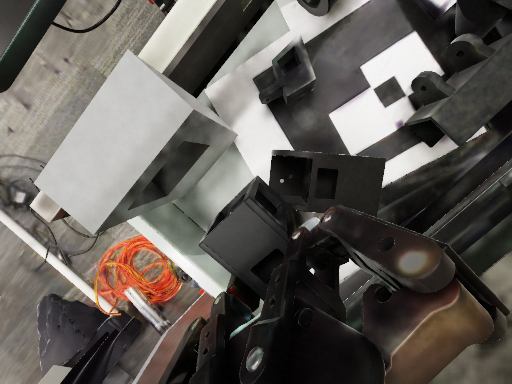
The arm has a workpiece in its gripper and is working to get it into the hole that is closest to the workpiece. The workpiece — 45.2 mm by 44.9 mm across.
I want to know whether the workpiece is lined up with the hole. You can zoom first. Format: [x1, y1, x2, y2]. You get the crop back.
[60, 40, 360, 340]
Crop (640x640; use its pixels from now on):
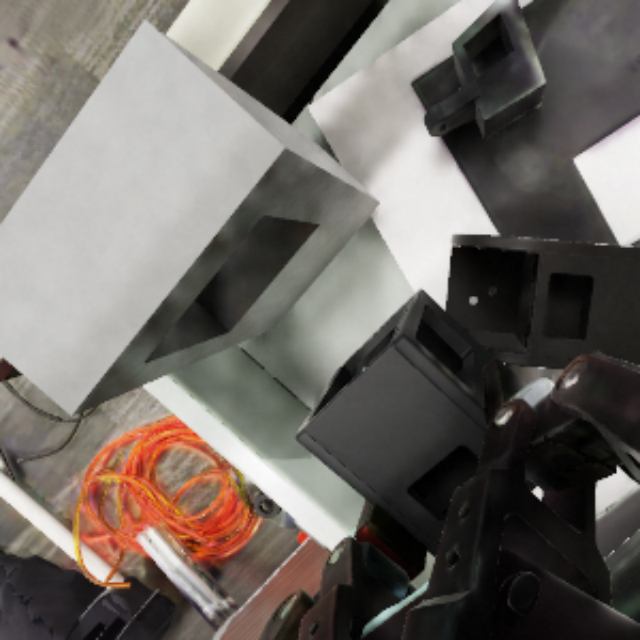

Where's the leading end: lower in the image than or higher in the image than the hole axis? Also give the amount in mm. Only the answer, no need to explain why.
Higher, 8 mm

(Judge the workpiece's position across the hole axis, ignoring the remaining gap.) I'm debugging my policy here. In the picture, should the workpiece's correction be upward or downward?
Downward

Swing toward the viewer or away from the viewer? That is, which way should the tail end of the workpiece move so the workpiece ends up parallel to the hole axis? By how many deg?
Toward, 6.6 degrees

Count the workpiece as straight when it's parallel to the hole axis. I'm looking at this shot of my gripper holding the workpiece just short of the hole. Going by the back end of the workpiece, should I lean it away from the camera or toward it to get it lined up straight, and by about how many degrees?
Toward the camera, 6.6°

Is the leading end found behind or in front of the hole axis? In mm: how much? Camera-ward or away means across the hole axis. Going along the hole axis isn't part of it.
Unclear from this view: somewhere between 7 mm behind and 17 mm behind. A closer look or another angle would help.

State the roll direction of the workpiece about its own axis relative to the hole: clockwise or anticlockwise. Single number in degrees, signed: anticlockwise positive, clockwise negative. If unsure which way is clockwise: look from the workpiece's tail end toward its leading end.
+9.0

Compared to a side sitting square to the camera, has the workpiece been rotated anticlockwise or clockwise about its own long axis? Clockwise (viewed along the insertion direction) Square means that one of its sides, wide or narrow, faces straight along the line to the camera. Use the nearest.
Anticlockwise

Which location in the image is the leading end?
[362, 355]

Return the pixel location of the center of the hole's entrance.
[243, 284]

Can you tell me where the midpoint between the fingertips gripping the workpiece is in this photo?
[455, 428]

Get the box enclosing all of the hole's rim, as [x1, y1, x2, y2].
[141, 215, 320, 364]

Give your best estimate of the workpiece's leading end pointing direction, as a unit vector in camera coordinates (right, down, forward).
[-0.72, -0.68, -0.15]

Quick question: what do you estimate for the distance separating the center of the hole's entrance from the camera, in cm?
15.1 cm

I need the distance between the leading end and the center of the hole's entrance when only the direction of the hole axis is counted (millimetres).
38 mm

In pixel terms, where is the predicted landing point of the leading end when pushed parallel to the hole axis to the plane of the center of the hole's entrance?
[268, 270]

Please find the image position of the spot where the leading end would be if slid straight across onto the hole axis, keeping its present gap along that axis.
[344, 375]

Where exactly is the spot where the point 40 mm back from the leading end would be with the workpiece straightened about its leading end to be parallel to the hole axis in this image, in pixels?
[459, 442]
